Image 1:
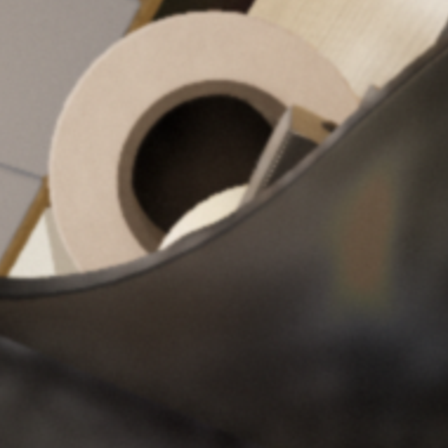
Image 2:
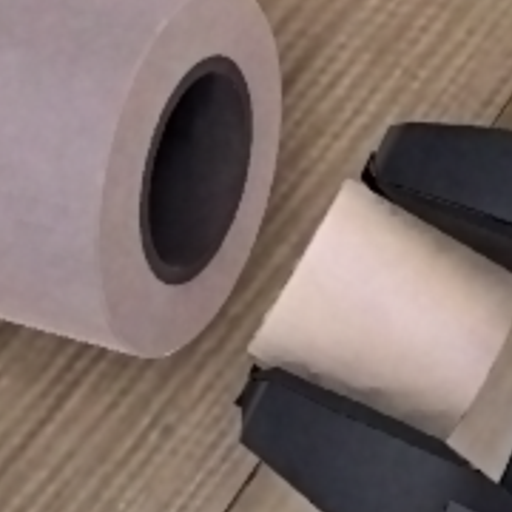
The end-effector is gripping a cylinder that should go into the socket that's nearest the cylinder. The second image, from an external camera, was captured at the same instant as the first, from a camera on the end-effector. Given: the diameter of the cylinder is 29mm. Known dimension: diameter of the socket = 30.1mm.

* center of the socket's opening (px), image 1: (220, 183)
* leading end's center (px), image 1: (237, 265)
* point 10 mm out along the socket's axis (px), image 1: (228, 192)
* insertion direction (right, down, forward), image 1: [-0.22, -0.24, 0.95]
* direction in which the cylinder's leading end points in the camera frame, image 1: [-0.48, -0.54, 0.69]
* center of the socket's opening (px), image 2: (199, 169)
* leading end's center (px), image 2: (296, 262)
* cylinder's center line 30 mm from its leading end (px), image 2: (474, 366)
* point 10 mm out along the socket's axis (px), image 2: (259, 183)
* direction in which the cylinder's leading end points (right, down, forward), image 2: [-0.86, -0.50, 0.03]
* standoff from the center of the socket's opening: 18 mm
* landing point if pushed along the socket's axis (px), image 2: (189, 236)
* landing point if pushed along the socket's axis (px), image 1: (222, 240)

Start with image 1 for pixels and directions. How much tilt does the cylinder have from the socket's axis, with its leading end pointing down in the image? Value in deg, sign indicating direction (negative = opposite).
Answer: -21

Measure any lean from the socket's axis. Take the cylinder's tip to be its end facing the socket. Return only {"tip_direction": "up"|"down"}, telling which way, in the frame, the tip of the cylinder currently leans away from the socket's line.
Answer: {"tip_direction": "up"}

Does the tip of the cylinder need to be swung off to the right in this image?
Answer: Yes.

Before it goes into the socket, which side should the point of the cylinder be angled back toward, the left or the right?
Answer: It should be angled back toward the right.

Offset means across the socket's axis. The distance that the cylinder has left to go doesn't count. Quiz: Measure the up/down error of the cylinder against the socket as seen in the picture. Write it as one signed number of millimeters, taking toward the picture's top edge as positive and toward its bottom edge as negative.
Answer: -10 mm

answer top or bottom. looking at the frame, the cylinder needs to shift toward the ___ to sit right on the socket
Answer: top
